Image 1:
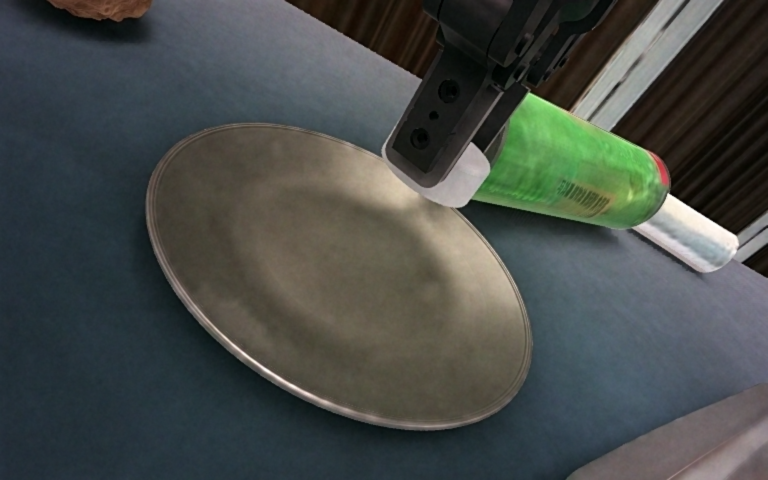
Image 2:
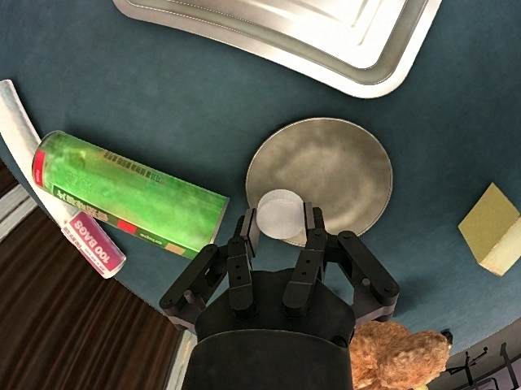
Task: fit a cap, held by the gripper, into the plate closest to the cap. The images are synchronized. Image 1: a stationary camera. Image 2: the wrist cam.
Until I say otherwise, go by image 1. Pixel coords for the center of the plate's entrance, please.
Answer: [369, 234]

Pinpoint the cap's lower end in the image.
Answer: [425, 174]

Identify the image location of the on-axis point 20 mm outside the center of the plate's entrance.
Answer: [397, 189]

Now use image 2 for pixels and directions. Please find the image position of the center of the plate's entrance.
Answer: [321, 192]

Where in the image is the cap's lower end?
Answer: [281, 209]

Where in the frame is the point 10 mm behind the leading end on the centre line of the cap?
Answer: [280, 216]

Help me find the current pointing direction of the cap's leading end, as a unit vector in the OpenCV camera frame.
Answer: [0.11, -0.50, 0.86]

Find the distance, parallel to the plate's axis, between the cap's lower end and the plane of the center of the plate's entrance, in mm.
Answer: 16 mm

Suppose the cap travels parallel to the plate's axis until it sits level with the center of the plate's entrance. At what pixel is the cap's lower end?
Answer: [281, 199]

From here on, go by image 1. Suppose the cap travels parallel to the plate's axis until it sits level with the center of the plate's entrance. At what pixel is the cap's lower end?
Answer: [405, 204]

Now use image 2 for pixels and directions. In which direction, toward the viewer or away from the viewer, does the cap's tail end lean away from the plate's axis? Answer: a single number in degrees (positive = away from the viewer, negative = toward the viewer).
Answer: -1.0

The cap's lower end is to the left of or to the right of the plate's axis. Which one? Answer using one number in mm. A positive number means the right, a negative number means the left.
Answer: -35

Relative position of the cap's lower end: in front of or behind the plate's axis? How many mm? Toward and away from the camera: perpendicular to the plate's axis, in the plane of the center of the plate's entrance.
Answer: 5 mm behind

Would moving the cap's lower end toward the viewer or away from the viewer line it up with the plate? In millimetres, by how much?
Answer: 5 mm toward
